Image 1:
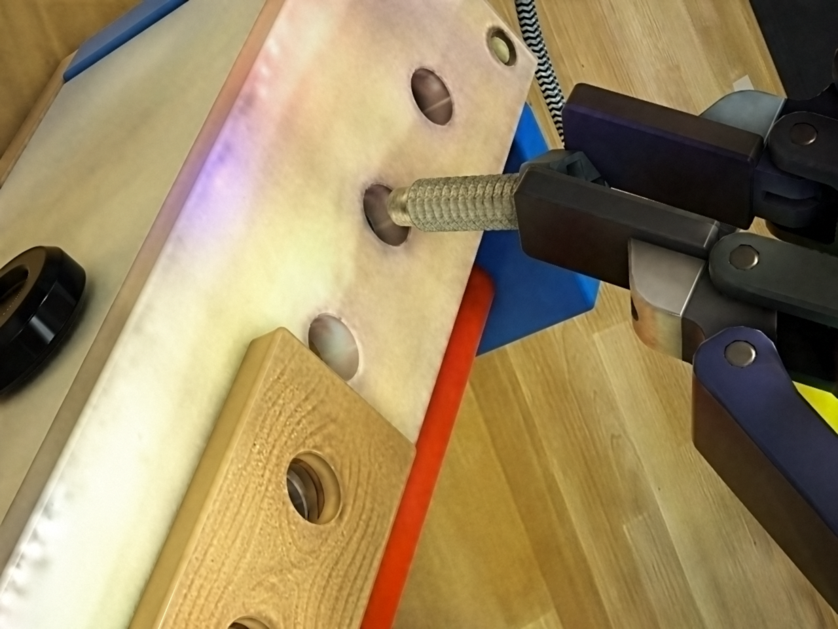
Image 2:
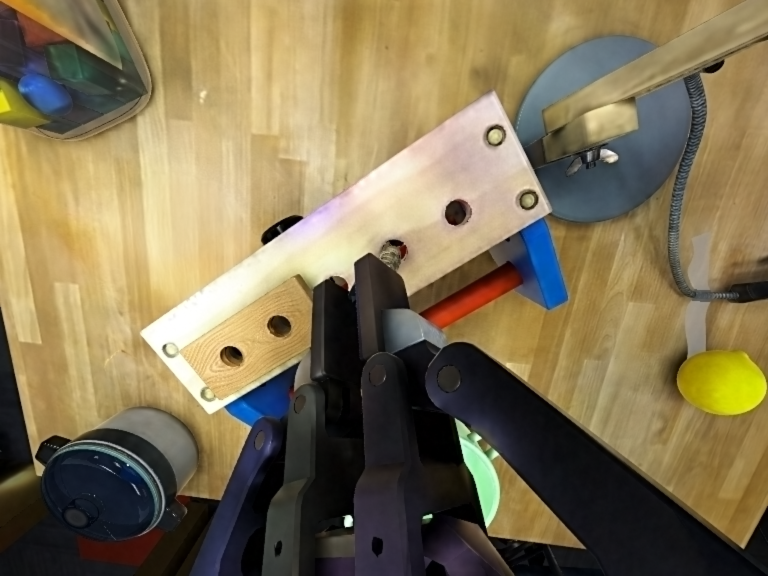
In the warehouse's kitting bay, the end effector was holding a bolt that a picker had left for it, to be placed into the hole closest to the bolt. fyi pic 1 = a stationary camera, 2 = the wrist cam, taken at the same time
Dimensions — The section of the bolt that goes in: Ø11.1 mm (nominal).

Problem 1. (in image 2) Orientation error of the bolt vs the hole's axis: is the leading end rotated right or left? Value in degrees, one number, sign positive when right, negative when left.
10
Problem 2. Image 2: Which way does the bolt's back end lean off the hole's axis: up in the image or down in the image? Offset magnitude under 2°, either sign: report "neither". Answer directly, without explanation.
down
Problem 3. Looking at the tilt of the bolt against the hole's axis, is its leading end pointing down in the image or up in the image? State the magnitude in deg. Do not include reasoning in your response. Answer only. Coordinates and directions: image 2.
up, 17°
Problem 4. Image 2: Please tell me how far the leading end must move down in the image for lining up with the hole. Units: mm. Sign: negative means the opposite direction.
0.3
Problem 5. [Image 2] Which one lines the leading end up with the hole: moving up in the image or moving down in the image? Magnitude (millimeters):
down, 0.3 mm
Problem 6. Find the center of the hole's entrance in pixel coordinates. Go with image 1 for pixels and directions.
(387, 214)
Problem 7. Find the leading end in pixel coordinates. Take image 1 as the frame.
(399, 206)
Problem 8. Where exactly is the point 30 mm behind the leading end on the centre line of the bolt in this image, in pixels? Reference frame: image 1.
(502, 201)
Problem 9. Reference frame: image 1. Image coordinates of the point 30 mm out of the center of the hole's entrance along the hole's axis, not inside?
(491, 162)
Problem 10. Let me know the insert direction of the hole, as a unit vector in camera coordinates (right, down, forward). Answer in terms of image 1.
[-0.72, 0.32, 0.62]
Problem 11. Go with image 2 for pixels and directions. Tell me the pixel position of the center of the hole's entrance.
(394, 252)
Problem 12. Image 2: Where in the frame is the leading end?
(393, 252)
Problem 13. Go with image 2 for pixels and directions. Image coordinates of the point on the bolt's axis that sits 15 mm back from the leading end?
(388, 263)
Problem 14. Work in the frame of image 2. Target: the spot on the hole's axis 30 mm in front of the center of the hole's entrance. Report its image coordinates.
(394, 258)
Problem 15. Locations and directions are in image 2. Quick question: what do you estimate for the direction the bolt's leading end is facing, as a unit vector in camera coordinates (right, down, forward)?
[0.21, -0.49, 0.85]
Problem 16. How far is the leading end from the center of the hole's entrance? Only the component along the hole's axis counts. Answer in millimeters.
4.2 mm
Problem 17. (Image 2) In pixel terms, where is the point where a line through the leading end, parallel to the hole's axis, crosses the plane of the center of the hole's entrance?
(393, 251)
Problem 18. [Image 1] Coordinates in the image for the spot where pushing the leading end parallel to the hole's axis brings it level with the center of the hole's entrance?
(385, 213)
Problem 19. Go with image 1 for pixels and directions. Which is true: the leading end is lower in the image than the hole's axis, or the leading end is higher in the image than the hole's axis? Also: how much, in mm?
higher, 0.4 mm
